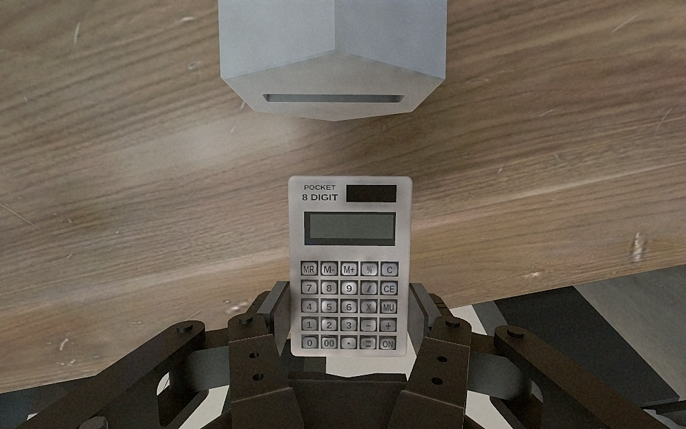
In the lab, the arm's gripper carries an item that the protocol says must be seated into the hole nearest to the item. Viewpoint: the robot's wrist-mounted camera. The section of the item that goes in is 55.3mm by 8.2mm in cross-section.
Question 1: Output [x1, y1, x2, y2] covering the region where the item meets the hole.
[210, 50, 570, 410]
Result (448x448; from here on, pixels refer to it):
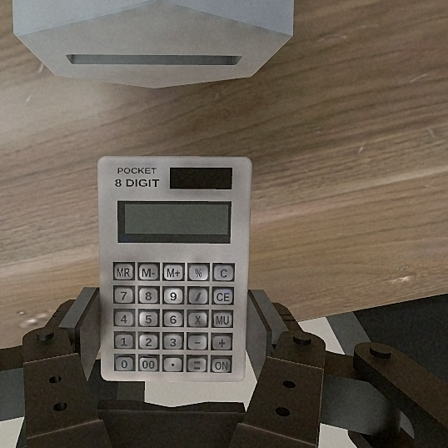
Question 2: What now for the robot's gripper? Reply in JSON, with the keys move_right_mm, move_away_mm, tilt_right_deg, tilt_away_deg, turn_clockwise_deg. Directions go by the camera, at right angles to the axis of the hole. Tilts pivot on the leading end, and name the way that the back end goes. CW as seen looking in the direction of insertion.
{"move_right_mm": -7.0, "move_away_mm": -5.6, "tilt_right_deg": 0, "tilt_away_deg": -2, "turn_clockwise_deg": 3}
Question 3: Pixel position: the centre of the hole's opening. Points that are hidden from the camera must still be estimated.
(154, 60)
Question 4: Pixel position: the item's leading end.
(174, 156)
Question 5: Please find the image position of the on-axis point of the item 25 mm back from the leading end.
(174, 224)
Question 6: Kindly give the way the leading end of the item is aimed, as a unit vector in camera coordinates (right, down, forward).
[0.00, -0.99, -0.12]
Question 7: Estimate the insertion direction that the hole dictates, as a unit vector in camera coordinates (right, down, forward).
[0.00, -1.00, -0.08]
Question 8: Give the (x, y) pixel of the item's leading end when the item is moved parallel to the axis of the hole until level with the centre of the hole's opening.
(174, 64)
